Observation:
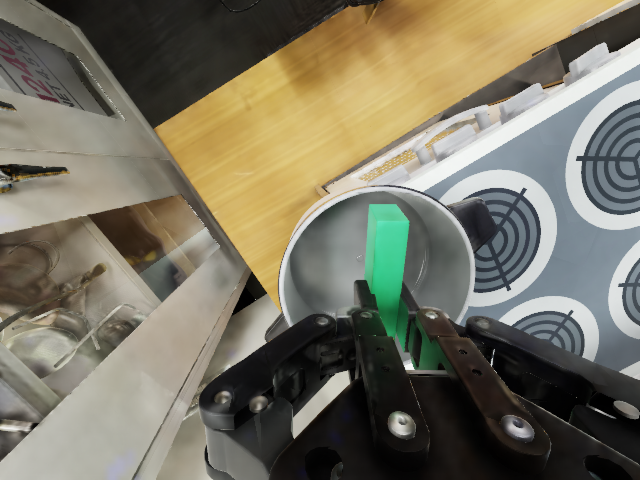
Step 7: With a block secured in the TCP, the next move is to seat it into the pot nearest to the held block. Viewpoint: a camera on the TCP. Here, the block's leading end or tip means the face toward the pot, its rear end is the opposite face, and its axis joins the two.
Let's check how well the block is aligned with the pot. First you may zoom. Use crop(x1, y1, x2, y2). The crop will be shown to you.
crop(210, 70, 560, 420)
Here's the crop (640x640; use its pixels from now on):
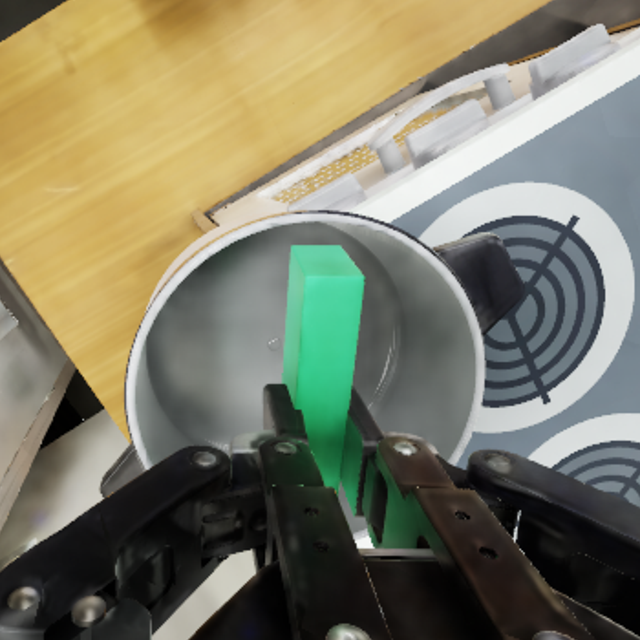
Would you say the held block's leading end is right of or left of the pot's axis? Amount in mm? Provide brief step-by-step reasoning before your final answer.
Leading end at (304, 380), pot at (310, 396)
Gap along the axis ≈ 8.6 mm
Pushed straight in, it lands at (297, 371)
Its miss has a component of 13.7 px left
Scale that way ≈ 2.9 px/mm
Offset = 13.7 / 2.9 = 4.7 mm
=> Left, 4.7 mm
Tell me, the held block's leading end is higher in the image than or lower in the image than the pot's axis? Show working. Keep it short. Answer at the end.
Leading end at (304, 380), pot at (310, 396)
Gap along the axis ≈ 8.6 mm
Pushed straight in, it lands at (297, 371)
Its miss has a component of 25.4 px up in the image
Scale that way ≈ 2.77 px/mm
Offset = 25.4 / 2.77 = 9.2 mm
=> Higher
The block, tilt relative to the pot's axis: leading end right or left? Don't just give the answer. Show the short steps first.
Leading end at (304, 380)
20 mm back along its center line: (315, 415)
If it were straight, that would be at (322, 406)
The difference has a component of 6.2 px left
At about 3.42 px/mm, that's 6.2 / 3.42 = 1.8 mm
Its rear end leans asin(1.8 / 20) = 5° that way, so its leading end points right
=> Right
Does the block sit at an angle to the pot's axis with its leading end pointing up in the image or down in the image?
Up
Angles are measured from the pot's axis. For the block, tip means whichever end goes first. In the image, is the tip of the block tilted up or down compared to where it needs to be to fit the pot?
up
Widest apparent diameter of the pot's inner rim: 350 px
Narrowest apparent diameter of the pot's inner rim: 317 px
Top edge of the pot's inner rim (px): (319, 219)
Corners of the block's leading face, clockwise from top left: (290, 244), (341, 244), (315, 492), (274, 492)
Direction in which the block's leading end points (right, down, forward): [0.01, -0.38, 0.93]
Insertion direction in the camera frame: [-0.08, -0.24, 0.97]
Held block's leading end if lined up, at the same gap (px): (317, 406)
